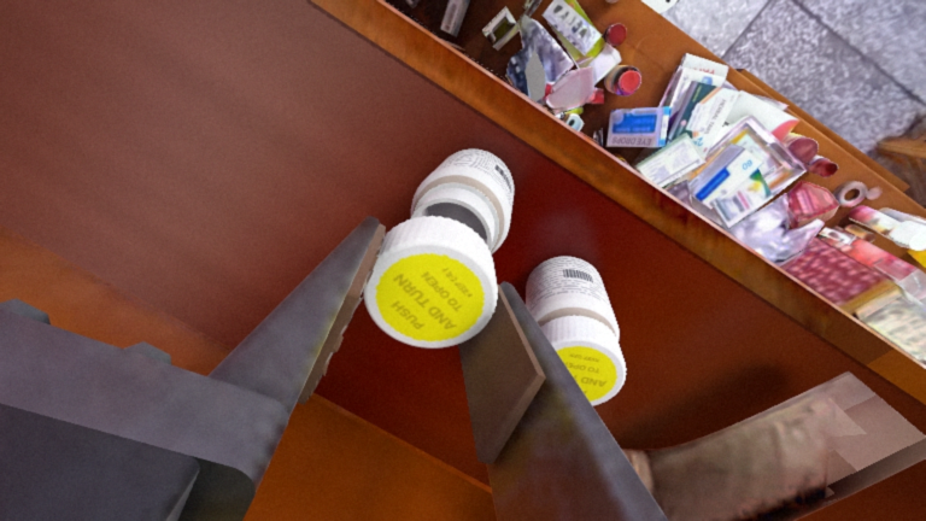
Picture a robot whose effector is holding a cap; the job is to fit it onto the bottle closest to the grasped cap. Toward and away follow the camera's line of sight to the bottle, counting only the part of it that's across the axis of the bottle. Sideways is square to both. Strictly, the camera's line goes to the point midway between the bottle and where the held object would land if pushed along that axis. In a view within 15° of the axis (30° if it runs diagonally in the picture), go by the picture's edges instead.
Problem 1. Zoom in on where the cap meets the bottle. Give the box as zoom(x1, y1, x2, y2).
zoom(350, 150, 560, 360)
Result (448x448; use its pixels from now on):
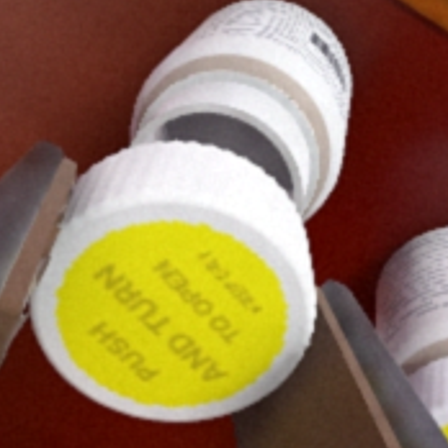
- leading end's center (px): (179, 259)
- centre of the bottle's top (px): (211, 192)
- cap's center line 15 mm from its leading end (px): (172, 320)
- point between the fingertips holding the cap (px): (160, 295)
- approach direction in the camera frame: [0.16, -0.44, 0.88]
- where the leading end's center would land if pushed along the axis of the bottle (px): (208, 201)
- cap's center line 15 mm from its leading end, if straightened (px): (152, 313)
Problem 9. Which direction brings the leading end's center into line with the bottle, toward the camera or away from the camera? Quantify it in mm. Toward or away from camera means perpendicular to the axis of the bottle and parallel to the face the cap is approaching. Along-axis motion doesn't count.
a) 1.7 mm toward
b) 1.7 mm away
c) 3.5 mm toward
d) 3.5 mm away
a
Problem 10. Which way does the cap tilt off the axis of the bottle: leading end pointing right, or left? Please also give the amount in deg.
left, 10 deg
